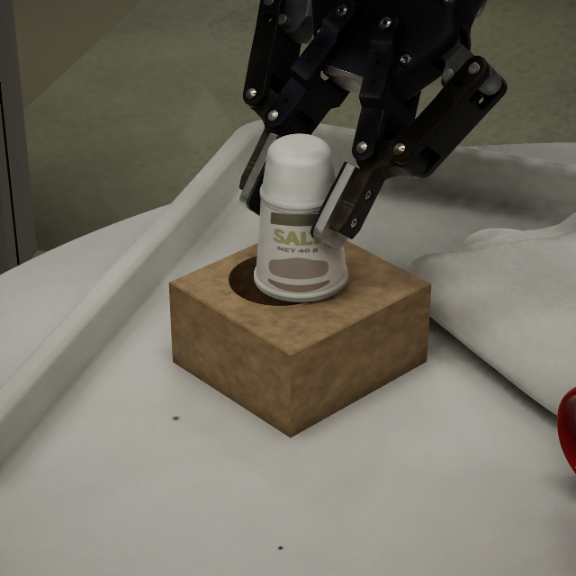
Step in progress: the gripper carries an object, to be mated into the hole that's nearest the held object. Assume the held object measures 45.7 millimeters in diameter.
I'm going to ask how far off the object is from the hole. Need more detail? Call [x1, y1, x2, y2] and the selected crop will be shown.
[180, 110, 420, 350]
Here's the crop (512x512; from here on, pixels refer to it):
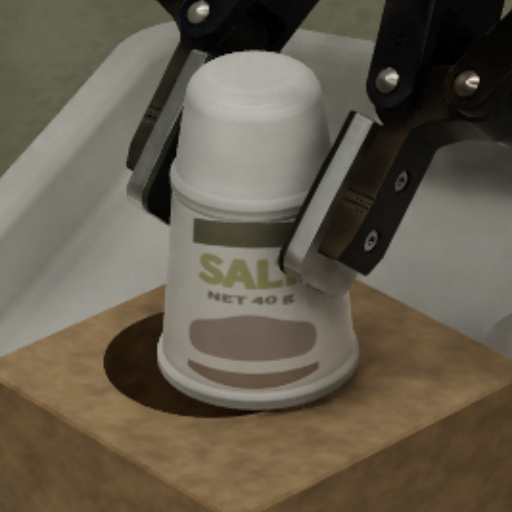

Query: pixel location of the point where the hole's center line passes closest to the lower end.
(212, 354)

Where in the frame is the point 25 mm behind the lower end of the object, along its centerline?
(256, 261)

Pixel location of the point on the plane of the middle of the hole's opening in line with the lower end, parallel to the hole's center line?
(258, 362)

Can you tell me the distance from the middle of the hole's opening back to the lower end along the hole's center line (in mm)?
1.5

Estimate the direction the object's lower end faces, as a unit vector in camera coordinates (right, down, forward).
[0.02, 0.85, 0.53]

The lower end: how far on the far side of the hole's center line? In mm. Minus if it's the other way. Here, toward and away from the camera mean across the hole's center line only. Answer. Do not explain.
-0.9

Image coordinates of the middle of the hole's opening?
(212, 360)

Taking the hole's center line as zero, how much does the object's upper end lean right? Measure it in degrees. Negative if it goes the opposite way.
-1

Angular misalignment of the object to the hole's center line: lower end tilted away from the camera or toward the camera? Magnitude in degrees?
1° away

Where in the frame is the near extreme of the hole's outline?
(212, 417)

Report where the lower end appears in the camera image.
(258, 356)
